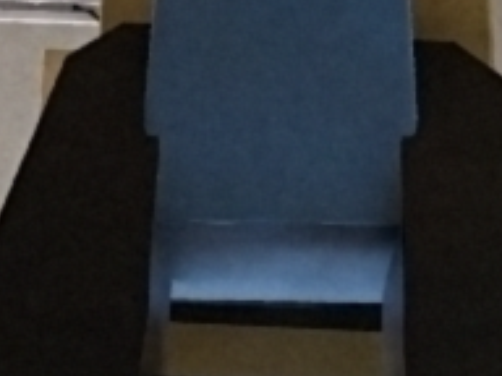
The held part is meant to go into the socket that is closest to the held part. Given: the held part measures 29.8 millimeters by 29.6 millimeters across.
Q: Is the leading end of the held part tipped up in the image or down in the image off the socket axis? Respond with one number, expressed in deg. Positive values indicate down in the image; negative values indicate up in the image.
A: 23
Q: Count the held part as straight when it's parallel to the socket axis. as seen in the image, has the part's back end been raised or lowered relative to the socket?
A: it's been raised.
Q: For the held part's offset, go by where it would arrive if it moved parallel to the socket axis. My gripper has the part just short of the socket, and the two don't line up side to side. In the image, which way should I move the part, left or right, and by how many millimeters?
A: Left, 3.7 mm
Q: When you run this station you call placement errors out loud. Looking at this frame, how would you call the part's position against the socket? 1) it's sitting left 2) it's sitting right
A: 2
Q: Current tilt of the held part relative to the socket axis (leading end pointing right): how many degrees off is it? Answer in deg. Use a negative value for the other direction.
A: -9
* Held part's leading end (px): [278, 186]
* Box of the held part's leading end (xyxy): [157, 80, 396, 304]
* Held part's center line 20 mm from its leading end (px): [279, 127]
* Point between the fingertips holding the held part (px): [283, 81]
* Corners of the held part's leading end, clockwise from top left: [172, 80], [387, 84], [396, 304], [157, 299]
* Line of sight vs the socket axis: 10 degrees
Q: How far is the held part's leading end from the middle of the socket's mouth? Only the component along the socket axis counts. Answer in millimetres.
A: Hard to tell from nearly end-on: roughly 6 to 24 mm. A look from the side would settle it.
